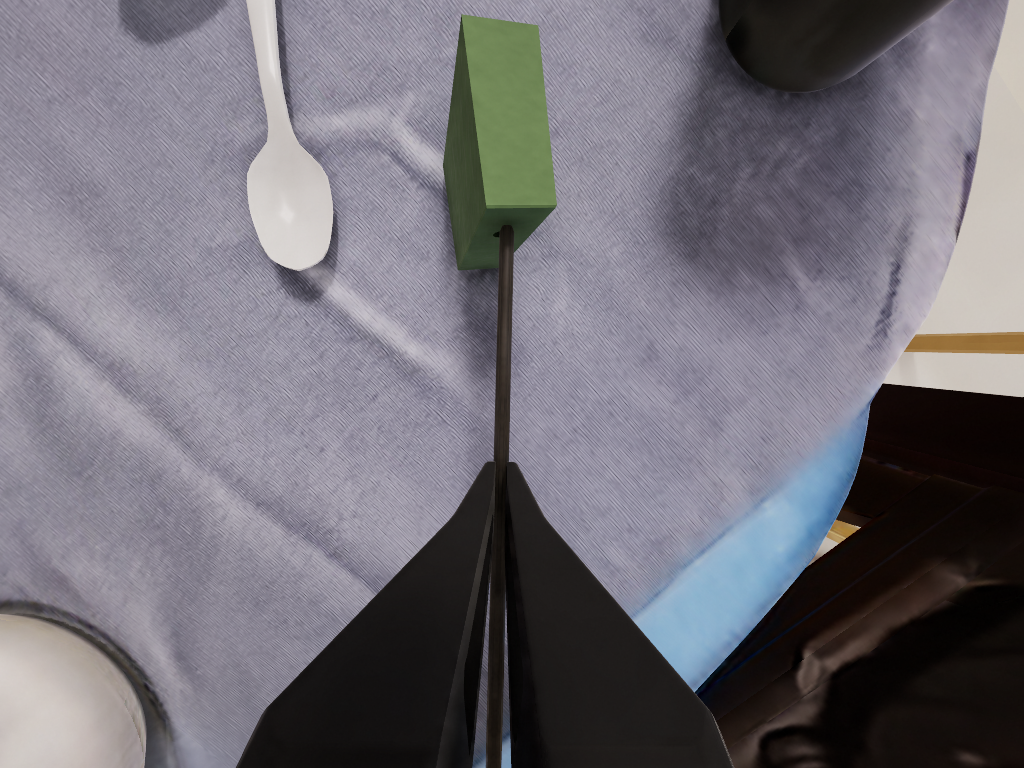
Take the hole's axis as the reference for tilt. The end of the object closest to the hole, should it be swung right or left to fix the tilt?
It should be swung left.
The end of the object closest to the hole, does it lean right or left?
It leans right.
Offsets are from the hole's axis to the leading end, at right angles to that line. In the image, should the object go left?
Yes
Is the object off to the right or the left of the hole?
It's off to the right.
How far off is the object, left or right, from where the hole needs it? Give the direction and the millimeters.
2 mm right
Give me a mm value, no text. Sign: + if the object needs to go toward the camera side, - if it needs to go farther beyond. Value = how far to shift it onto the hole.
-8
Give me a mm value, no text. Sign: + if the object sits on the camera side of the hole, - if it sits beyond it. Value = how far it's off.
8
